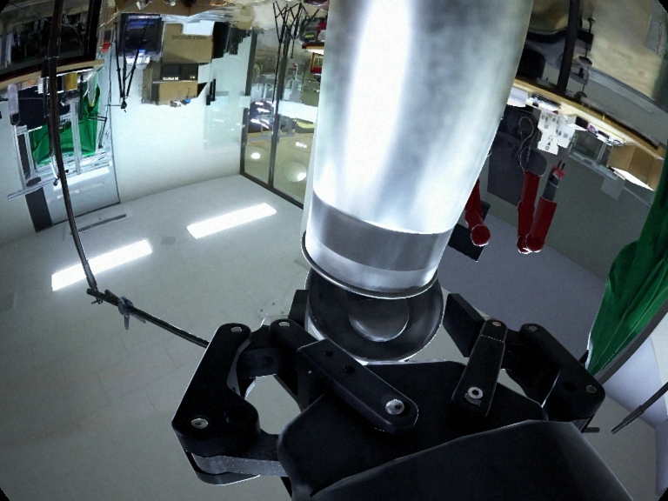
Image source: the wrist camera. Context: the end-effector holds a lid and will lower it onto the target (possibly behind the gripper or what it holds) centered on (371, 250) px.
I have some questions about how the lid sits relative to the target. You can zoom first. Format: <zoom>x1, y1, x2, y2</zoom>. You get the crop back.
<zoom>280, 200, 550, 470</zoom>
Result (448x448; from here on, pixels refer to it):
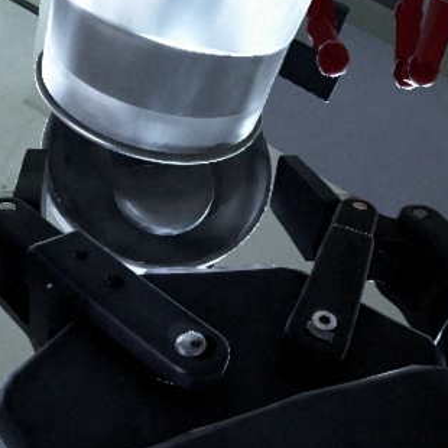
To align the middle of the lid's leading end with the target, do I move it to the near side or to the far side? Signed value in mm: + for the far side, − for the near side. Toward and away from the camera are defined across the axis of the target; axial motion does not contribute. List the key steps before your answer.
Leading end at [162, 151], target at [151, 84]
Gap along the axis ≈ 19.2 mm
Pushed straight on, it lands at [176, 109]
Its miss has a component of 16.3 px to the near side
Scale that way ≈ 1.54 px/mm
Offset = 16.3 / 1.54 = 10.6 mm
=> 10.6
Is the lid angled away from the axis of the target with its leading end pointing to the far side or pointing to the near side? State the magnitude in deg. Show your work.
Leading end at [162, 151]
20 mm back along its center line: [151, 174]
If it were straight, that would be at [148, 189]
The difference has a component of 12.8 px to the far side
At about 1.72 px/mm, that's 12.8 / 1.72 = 7.4 mm
Its tail end leans asin(7.4 / 20) = 22° that way, so its leading end points to the near side
=> near side, 22°
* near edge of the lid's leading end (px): [124, 263]
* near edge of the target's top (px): [124, 157]
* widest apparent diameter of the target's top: 232 px
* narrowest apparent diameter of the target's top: 125 px
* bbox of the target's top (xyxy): [35, 28, 260, 165]
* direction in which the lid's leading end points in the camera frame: [0.09, -0.57, -0.82]
